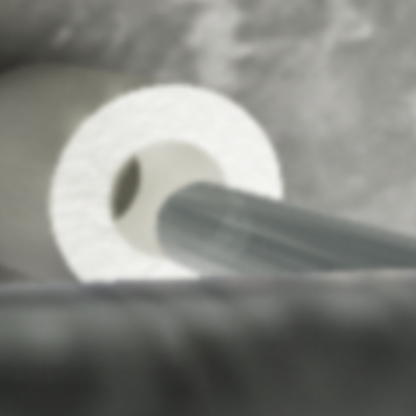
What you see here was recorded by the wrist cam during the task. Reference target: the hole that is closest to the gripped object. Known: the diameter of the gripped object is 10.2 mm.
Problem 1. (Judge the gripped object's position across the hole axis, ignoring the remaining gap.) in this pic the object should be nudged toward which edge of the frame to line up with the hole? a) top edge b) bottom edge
a
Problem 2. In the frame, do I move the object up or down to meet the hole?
up
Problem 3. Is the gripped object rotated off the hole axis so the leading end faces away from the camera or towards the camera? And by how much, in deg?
Away, 11 deg
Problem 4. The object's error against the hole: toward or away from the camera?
Away
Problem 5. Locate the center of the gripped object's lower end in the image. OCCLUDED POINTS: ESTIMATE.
(204, 226)
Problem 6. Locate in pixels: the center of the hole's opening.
(170, 199)
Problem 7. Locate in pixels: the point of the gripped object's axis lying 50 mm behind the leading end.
(316, 266)
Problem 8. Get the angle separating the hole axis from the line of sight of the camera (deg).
22 deg
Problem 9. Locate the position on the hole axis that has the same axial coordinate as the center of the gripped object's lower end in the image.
(185, 203)
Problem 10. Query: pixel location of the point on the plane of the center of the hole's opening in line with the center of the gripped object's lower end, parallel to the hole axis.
(188, 222)
